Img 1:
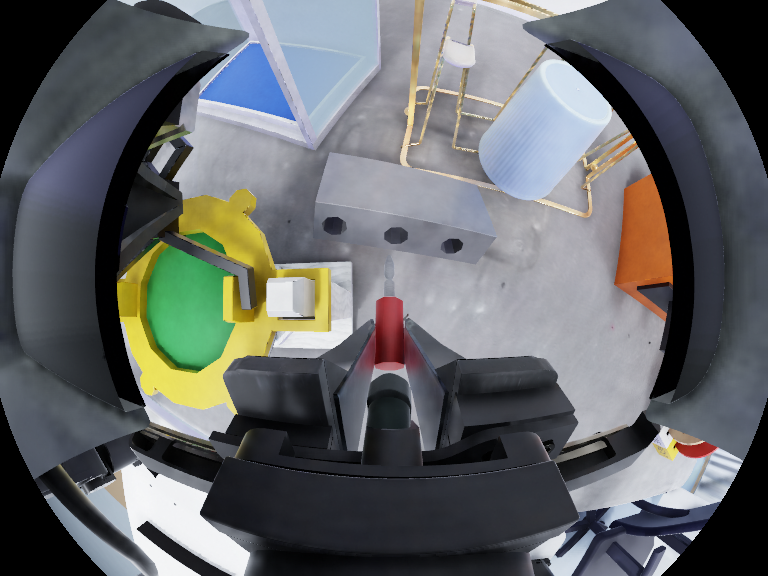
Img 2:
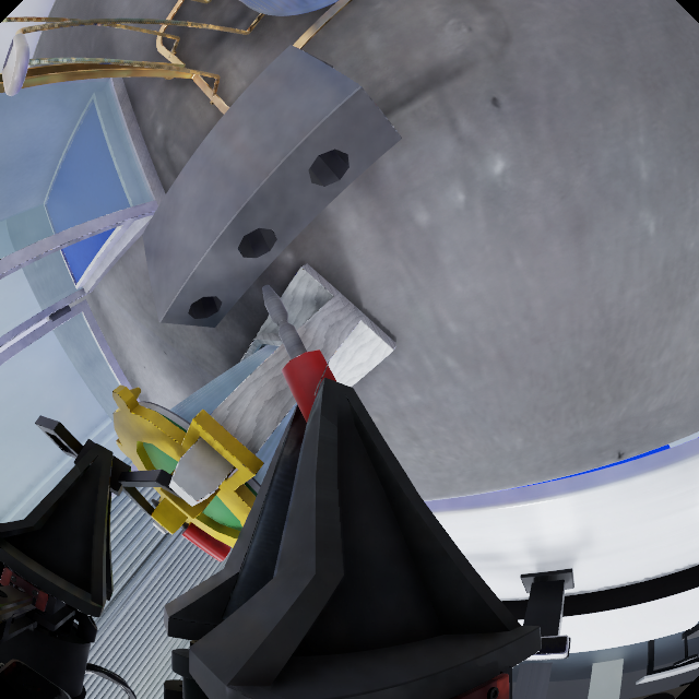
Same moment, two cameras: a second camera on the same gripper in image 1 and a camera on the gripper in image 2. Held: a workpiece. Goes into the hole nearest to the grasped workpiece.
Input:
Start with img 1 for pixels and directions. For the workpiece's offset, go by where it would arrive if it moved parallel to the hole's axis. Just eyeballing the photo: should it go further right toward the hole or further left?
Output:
It should go further right.

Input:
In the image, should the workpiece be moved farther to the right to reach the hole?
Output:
Yes

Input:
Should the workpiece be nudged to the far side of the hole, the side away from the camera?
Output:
Yes

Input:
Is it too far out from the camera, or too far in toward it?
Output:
Too far in toward the camera, 2 mm.
